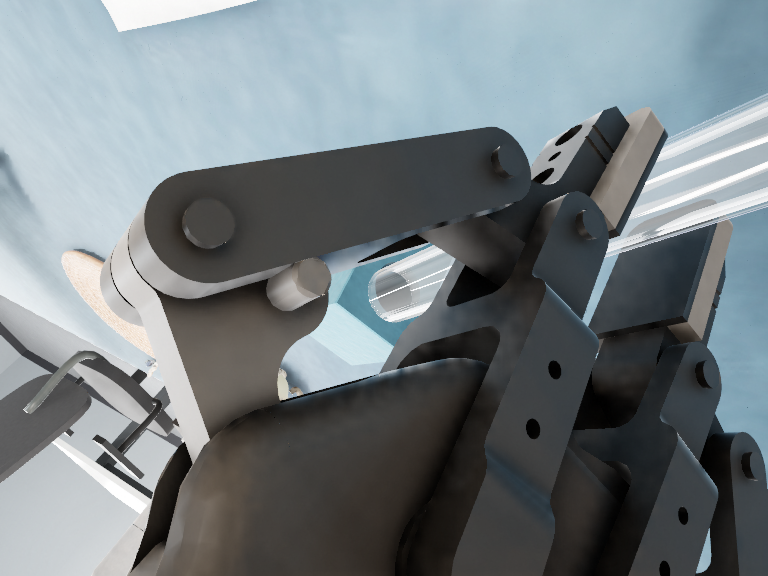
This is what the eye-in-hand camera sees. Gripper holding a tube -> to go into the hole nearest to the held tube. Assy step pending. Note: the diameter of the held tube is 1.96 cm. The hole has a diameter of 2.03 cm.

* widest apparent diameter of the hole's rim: 56 px
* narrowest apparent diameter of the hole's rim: 44 px
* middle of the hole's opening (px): (398, 289)
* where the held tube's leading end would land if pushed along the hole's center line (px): (387, 296)
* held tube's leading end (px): (391, 295)
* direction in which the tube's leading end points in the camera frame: [-0.55, 0.22, 0.81]

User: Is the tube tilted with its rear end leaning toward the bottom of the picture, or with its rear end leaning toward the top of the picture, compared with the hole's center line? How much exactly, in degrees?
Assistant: up, 4 degrees

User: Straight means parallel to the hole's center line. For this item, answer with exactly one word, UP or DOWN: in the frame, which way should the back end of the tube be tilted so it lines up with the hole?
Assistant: DOWN
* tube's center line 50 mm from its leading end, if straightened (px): (494, 268)

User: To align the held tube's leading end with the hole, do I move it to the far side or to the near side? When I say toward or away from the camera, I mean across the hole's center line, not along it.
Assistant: far side

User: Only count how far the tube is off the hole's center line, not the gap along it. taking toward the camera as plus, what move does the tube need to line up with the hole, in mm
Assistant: -5.4 mm
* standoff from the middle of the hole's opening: 2.0 mm

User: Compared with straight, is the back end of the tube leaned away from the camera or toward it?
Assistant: Toward the camera
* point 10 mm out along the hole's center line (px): (415, 284)
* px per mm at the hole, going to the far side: 2.2
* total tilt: 4 degrees
